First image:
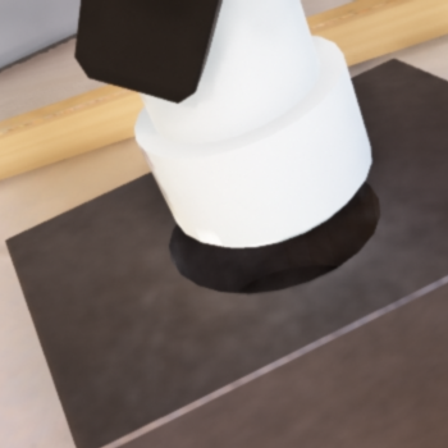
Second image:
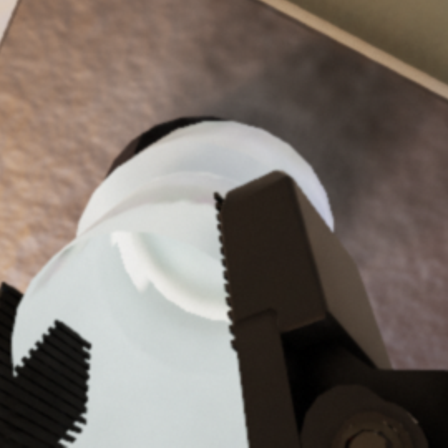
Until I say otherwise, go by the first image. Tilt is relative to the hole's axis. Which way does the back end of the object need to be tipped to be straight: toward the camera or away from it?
The back end needs to be tipped away from the camera.

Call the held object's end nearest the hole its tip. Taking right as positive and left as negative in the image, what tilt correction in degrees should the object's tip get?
-5°

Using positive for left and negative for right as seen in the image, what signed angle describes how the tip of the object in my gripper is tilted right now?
-5°

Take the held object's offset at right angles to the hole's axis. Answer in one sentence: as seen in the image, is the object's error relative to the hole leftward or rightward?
Its error is rightward.

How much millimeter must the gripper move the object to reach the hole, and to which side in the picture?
2.0 mm to the left

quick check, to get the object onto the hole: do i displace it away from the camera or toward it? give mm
toward the camera, 4.2 mm
